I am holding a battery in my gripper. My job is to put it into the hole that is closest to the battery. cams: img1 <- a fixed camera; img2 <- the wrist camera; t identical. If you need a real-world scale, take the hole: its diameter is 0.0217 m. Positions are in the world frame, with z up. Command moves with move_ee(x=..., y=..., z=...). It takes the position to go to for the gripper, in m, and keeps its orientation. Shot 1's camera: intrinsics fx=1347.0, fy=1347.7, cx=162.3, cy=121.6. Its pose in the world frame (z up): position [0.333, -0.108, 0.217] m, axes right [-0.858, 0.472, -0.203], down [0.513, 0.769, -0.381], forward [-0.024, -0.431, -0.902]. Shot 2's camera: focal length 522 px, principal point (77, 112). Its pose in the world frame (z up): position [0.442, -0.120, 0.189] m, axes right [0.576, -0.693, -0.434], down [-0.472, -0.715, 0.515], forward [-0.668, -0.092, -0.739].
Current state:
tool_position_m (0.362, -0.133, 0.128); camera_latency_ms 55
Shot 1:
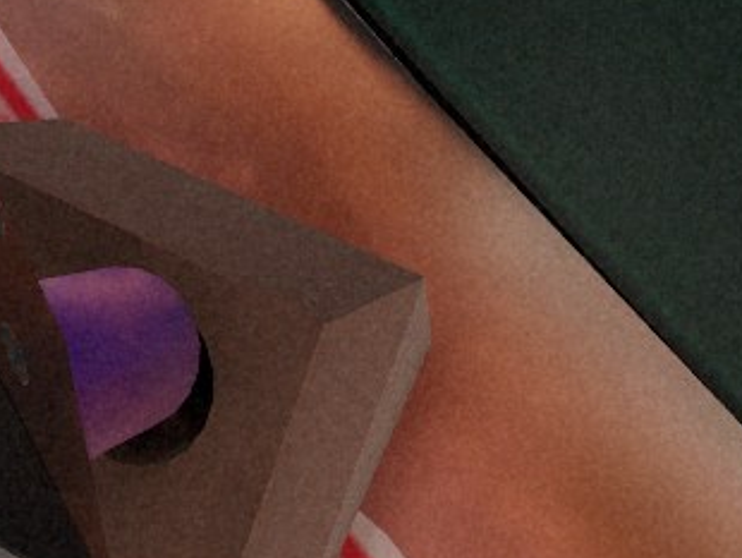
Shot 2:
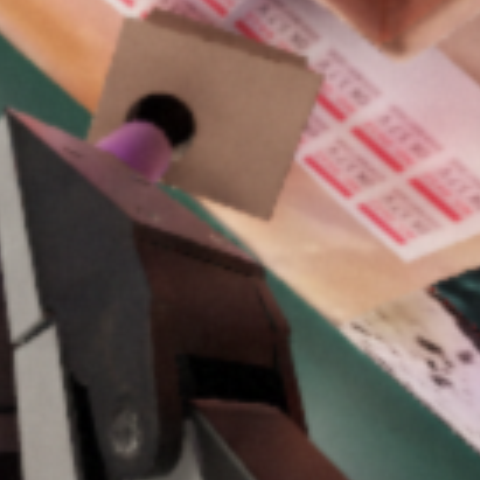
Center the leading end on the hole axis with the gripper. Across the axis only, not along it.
move_ee(x=0.368, y=-0.132, z=0.125)
